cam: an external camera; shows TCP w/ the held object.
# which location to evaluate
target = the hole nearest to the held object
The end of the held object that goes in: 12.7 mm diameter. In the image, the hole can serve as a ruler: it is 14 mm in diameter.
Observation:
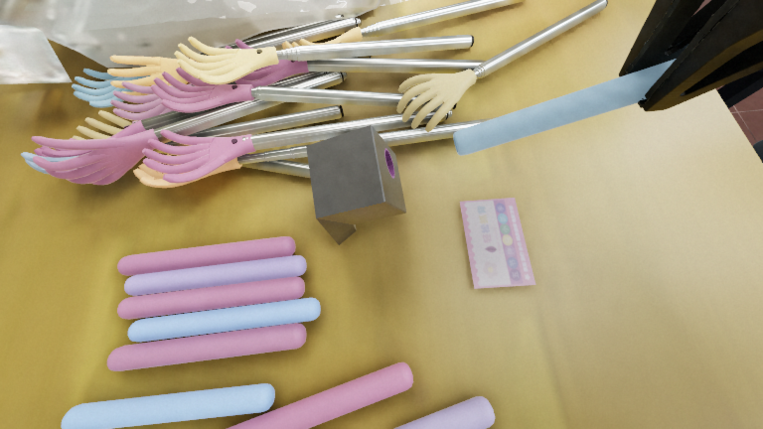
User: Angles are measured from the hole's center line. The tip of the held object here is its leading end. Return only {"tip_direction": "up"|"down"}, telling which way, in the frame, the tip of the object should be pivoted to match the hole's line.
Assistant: {"tip_direction": "up"}

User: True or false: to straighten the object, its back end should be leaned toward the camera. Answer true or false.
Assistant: true

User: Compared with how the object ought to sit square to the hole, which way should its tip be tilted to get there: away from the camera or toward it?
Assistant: Away from the camera
